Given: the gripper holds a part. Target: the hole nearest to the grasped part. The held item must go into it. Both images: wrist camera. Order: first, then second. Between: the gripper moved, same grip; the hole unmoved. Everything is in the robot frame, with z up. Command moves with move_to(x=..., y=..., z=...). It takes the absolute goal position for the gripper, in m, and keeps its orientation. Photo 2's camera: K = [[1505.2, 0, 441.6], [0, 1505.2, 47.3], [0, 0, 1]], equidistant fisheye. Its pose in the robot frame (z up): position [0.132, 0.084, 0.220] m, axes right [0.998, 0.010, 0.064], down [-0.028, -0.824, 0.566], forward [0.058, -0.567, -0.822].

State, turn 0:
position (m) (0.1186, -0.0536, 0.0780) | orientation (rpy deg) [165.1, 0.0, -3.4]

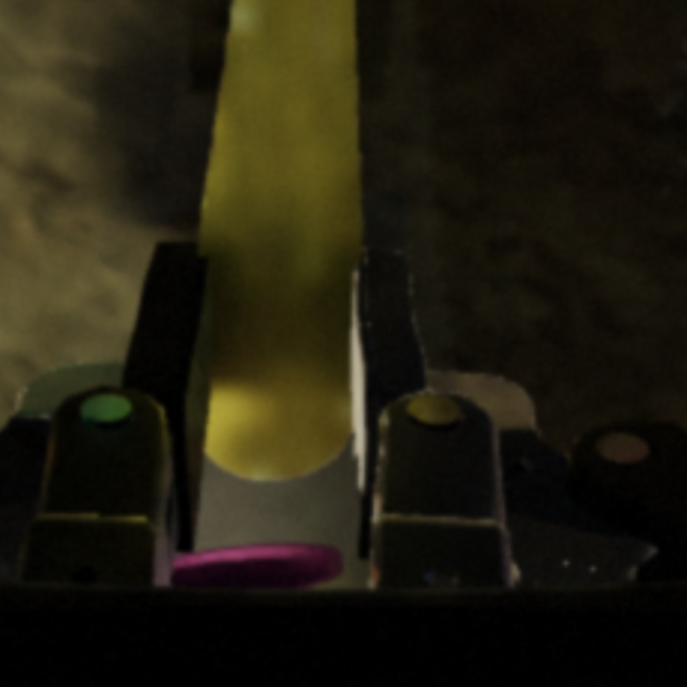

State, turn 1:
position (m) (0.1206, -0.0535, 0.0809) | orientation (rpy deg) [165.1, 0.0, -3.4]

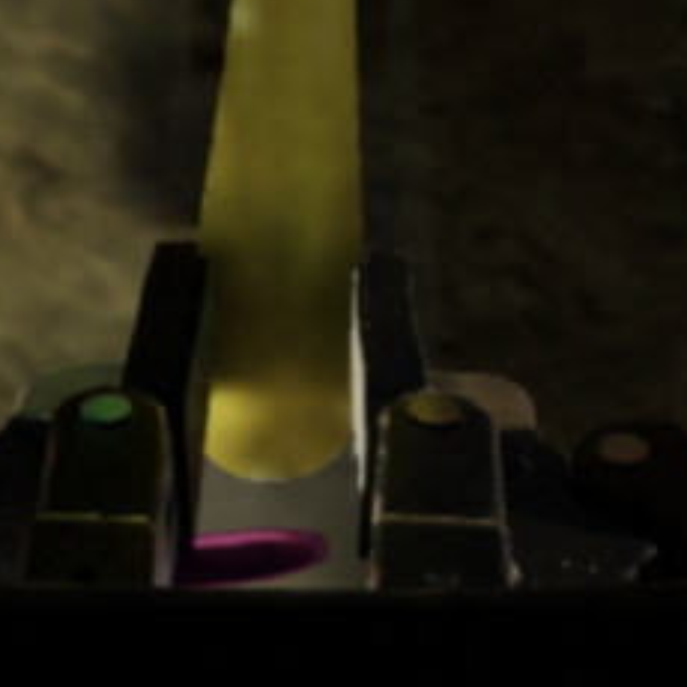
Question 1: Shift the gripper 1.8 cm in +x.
move_to(x=0.1386, y=-0.0535, z=0.0809)
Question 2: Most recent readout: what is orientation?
[165.1, 0.0, -3.4]
